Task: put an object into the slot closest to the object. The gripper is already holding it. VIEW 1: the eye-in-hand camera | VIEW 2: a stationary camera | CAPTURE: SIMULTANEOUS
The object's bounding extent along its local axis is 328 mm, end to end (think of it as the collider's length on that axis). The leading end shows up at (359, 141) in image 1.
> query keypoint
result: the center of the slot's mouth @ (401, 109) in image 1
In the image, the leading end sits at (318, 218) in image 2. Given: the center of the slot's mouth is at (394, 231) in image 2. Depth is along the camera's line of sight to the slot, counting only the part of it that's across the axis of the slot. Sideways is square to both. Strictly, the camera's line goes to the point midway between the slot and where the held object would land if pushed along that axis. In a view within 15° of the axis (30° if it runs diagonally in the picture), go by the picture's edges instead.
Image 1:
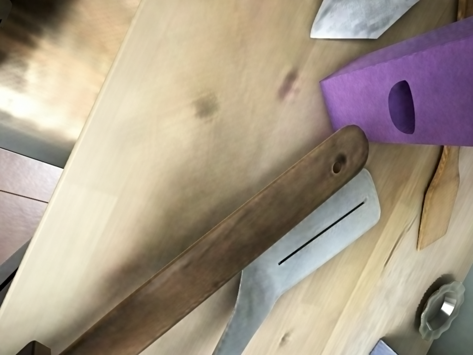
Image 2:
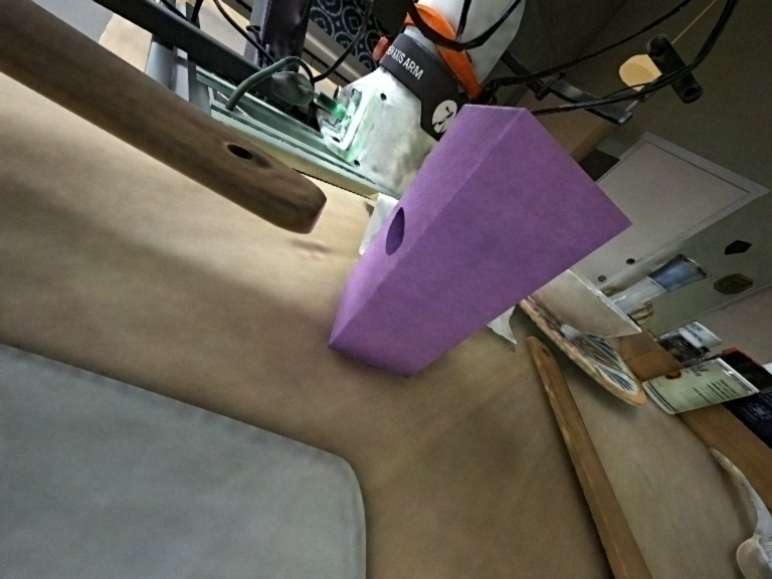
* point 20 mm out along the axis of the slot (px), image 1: (376, 128)
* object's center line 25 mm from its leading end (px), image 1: (327, 166)
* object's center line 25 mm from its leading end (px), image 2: (234, 168)
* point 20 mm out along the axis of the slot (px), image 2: (342, 199)
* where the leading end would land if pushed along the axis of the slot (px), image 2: (382, 255)
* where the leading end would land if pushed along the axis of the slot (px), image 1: (387, 119)
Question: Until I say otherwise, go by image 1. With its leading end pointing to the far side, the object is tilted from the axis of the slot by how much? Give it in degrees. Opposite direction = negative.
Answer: +1.1
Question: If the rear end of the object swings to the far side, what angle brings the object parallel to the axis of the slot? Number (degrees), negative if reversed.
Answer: +1.1
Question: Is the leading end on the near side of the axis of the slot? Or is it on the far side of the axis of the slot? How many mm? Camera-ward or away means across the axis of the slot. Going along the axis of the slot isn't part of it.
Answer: 9.3 mm to the far side
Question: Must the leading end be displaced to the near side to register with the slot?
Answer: yes
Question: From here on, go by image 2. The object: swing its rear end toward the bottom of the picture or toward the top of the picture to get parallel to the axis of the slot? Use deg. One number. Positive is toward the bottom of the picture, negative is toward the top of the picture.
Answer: +1.2
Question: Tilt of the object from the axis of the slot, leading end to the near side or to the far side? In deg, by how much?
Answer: 0.5° to the far side
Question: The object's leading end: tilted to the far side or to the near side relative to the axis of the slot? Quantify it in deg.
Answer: 0.5° to the far side
